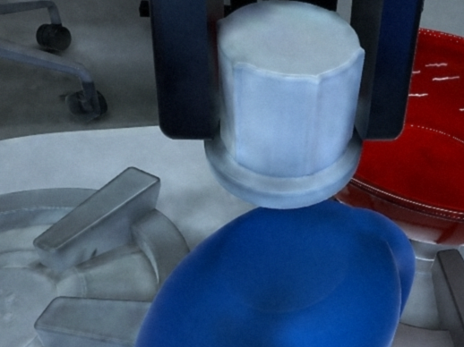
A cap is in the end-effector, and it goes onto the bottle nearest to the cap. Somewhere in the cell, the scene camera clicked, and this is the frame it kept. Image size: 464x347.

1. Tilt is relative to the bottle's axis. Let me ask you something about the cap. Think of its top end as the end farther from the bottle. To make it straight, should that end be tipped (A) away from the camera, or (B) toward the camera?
A

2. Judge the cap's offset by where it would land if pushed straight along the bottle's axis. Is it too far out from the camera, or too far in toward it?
Too far out from the camera, 8.6 mm.

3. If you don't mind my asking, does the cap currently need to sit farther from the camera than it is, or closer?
closer

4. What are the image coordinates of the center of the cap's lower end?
(286, 147)

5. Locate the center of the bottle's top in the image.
(288, 252)

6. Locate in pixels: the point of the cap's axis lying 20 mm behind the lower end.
(291, 56)

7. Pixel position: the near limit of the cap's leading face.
(281, 211)

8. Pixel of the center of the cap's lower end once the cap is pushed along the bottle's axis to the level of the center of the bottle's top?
(282, 216)

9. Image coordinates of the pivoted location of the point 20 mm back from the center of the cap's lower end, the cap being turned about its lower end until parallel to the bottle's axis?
(292, 44)
